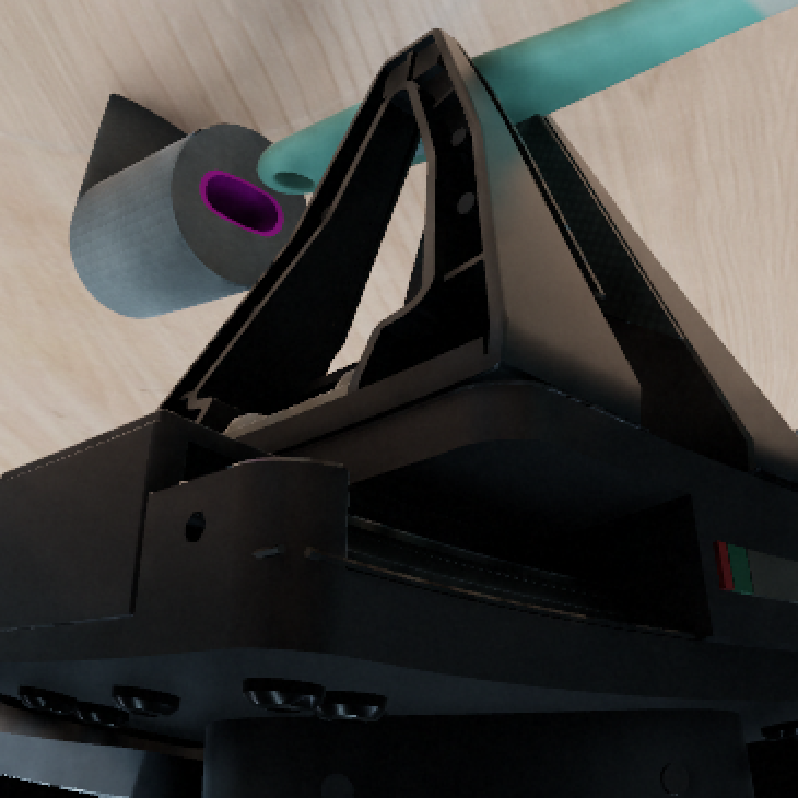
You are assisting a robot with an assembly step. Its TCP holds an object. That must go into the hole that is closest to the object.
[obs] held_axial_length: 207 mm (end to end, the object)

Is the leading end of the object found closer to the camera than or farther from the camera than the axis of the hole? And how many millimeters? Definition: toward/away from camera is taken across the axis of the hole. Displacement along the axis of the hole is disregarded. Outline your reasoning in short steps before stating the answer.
Leading end at (270, 178), hole at (242, 203)
Gap along the axis ≈ 14.8 mm
Pushed straight in, it lands at (228, 195)
Its miss has a component of 9.5 px closer to the camera
Scale that way ≈ 3.81 px/mm
Offset = 9.5 / 3.81 = 2.5 mm
Answer: closer, 2.5 mm

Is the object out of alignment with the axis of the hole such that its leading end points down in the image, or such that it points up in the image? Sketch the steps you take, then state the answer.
Leading end at (270, 178)
50 mm back along its center line: (457, 106)
If it were straight, that would be at (452, 98)
The difference has a component of 9.1 px down in the image
At about 6.22 px/mm, that's 9.1 / 6.22 = 1.5 mm
Its back end leans asin(1.5 / 50) = 2° that way, so its leading end points up in the image
Answer: up

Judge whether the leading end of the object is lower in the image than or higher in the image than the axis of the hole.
higher
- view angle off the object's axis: 40°
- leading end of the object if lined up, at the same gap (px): (284, 186)
